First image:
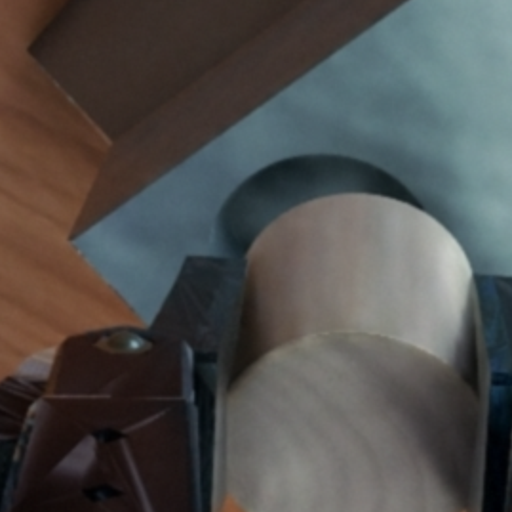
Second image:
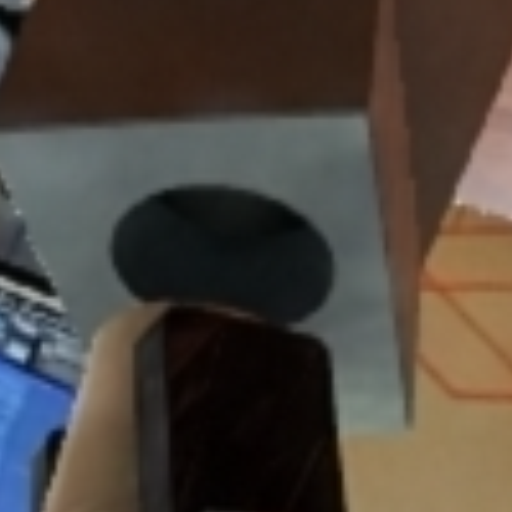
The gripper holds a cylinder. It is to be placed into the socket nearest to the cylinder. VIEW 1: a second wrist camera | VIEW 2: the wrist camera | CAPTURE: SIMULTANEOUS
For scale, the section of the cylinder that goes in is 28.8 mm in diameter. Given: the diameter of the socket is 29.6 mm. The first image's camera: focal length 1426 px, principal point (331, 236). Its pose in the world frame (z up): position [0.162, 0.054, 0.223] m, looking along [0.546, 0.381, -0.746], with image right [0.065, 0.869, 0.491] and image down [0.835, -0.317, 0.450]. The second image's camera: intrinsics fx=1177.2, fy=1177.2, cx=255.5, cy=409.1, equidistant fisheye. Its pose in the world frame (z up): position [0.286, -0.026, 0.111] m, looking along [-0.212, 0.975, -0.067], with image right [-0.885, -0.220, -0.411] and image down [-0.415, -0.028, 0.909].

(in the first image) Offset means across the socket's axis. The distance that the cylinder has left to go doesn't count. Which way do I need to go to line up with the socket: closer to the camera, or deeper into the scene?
Deeper into the scene.
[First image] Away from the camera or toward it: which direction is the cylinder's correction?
Away from the camera.
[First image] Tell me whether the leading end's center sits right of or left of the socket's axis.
right
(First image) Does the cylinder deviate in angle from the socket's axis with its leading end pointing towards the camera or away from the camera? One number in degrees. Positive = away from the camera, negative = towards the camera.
-2.8
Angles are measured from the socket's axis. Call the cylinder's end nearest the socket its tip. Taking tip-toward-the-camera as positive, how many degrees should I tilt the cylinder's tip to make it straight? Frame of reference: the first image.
-2.8 degrees
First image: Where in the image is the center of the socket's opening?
(322, 258)
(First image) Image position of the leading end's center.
(356, 297)
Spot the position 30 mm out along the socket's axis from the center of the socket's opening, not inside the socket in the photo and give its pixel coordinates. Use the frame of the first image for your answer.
(309, 382)
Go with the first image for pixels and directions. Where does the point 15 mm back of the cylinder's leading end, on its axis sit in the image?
(352, 367)
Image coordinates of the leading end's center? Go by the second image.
(202, 372)
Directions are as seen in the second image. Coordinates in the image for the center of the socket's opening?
(221, 265)
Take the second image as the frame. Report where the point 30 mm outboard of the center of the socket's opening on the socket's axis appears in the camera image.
(184, 465)
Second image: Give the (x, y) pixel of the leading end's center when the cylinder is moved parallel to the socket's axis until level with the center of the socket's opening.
(218, 289)
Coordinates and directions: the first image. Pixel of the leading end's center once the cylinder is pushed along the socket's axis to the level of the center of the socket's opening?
(359, 246)
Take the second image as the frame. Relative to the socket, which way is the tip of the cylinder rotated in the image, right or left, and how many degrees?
Right, 2.6 degrees
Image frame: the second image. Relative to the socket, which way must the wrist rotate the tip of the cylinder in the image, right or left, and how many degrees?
Left, 2.6 degrees
